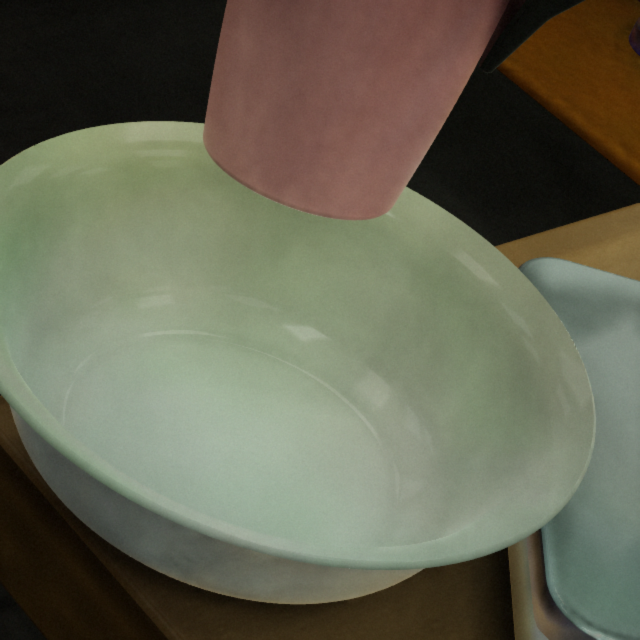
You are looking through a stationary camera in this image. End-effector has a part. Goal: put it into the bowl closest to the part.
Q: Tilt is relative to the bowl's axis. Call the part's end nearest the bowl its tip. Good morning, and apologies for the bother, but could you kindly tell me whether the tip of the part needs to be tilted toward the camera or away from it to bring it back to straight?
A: Away

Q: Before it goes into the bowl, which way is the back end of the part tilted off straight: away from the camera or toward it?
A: The back end is tilted 10° away from the camera.

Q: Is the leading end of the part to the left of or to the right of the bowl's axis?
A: Left

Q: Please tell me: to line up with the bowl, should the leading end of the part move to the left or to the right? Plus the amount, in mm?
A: 9.5 mm right

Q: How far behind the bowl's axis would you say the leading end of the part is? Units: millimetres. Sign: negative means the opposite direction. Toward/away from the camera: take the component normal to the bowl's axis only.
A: 17.2

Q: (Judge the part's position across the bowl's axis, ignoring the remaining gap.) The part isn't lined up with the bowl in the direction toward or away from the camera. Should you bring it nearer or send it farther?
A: Nearer
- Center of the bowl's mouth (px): x=284, y=316
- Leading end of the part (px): x=297, y=173
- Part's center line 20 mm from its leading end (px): x=325, y=97
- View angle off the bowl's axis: 55 degrees
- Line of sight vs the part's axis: 69 degrees
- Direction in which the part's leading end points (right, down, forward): [-0.33, 0.84, 0.42]
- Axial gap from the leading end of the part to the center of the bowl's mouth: 27.7 mm
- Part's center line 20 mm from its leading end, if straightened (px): x=323, y=103
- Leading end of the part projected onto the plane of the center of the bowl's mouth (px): x=262, y=264
